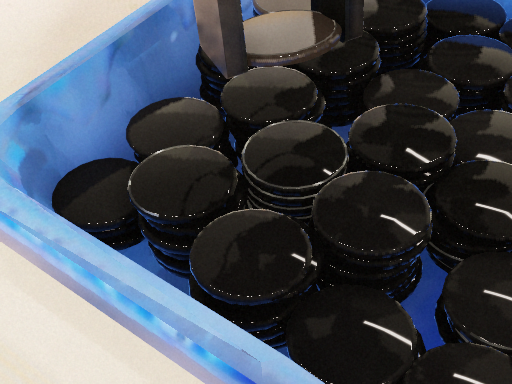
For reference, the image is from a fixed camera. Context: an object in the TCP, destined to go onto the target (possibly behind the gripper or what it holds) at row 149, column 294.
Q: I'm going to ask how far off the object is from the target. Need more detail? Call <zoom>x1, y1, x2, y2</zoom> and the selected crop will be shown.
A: <zoom>130, 0, 440, 310</zoom>
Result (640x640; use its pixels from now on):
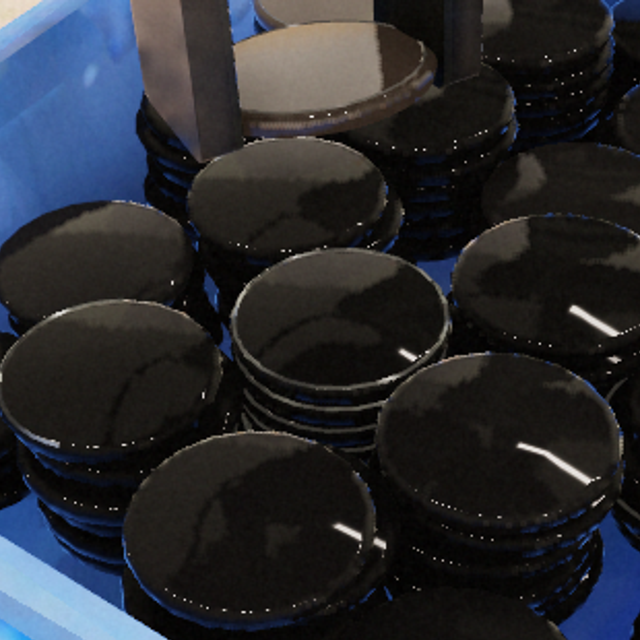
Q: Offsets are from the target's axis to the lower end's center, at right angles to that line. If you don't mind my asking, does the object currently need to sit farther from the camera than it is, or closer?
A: closer
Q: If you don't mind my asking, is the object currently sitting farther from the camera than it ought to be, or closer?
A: farther
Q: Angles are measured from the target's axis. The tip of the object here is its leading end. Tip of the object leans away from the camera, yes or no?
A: No
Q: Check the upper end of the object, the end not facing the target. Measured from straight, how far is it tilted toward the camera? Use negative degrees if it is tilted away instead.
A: -9°
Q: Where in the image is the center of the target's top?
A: (339, 308)
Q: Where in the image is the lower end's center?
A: (313, 85)
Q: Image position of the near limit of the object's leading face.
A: (313, 137)
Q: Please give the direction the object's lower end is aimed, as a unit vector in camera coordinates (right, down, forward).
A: [0.14, 0.82, 0.56]
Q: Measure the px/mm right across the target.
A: 6.1
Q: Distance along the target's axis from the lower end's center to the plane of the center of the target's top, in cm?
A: 3.94 cm
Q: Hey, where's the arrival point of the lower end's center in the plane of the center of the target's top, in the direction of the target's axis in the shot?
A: (323, 289)
